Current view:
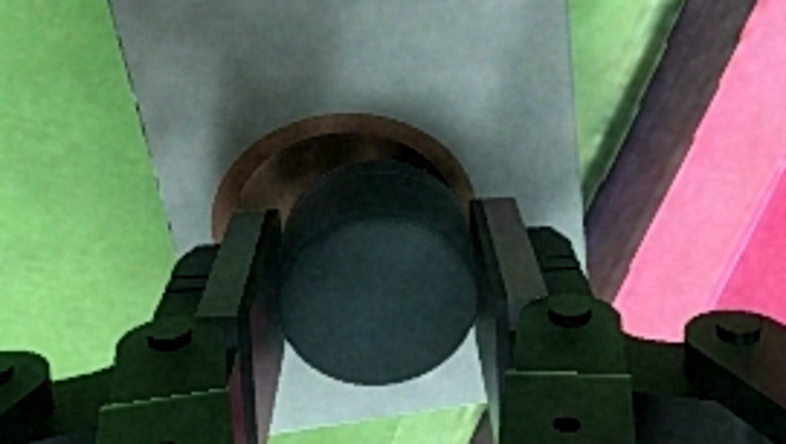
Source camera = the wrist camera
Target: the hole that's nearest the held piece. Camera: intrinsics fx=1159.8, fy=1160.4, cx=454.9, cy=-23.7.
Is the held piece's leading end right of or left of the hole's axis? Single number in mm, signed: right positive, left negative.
4.7
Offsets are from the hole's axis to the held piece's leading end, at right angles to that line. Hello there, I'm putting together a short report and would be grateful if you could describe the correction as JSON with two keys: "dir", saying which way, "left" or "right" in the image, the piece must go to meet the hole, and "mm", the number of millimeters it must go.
{"dir": "left", "mm": 4.7}
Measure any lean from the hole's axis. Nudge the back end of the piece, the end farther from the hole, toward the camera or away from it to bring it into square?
Away from it
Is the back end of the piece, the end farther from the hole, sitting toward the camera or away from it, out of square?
Toward the camera
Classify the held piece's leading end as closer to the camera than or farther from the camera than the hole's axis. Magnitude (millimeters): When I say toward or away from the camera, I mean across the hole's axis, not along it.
Farther, 0.5 mm
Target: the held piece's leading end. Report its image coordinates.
[376, 239]
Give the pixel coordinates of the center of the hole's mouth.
[345, 224]
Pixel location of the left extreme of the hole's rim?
[233, 230]
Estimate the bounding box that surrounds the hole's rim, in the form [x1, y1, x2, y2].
[233, 132, 454, 309]
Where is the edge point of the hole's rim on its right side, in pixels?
[455, 218]
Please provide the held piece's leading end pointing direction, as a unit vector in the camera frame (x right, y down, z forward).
[-0.09, -0.34, 0.94]
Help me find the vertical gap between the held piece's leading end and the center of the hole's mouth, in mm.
3.5 mm
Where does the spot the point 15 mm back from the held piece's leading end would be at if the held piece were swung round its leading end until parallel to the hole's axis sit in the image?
[379, 306]
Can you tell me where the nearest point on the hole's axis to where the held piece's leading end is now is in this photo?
[345, 238]
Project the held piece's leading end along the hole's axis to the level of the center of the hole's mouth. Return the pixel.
[375, 225]
